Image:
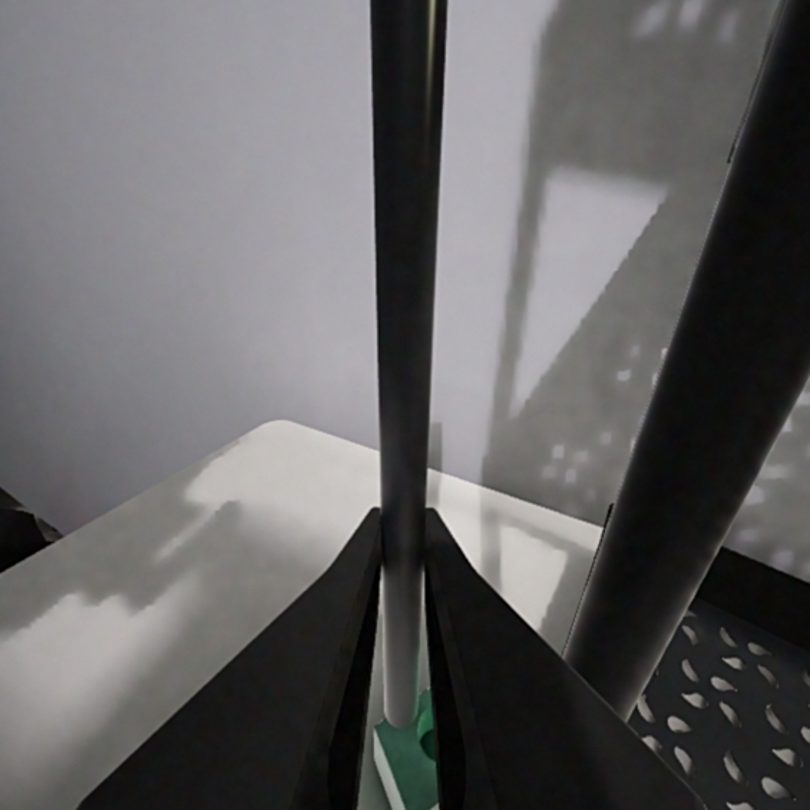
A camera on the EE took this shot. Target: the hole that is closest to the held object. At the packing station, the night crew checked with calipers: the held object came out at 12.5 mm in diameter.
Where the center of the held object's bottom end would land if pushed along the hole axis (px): (400,734)
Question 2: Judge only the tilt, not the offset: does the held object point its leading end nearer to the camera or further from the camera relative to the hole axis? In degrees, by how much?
Nearer, 1°
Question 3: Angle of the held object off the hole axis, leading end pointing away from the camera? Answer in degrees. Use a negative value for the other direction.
-1
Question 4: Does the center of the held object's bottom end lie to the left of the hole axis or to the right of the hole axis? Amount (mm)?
Left, 16 mm
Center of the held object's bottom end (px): (401,708)
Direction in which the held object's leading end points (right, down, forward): [-0.02, 0.92, 0.39]
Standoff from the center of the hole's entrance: 20 mm
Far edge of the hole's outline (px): (441,704)
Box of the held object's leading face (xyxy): [384, 688, 417, 729]
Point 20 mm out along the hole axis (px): (443,705)
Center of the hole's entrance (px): (440,732)
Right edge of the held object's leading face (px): (417,710)
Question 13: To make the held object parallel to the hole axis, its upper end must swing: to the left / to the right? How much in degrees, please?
Right, 1°
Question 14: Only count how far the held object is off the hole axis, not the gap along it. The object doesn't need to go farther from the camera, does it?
Yes, it does.
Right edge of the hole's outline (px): (463,735)
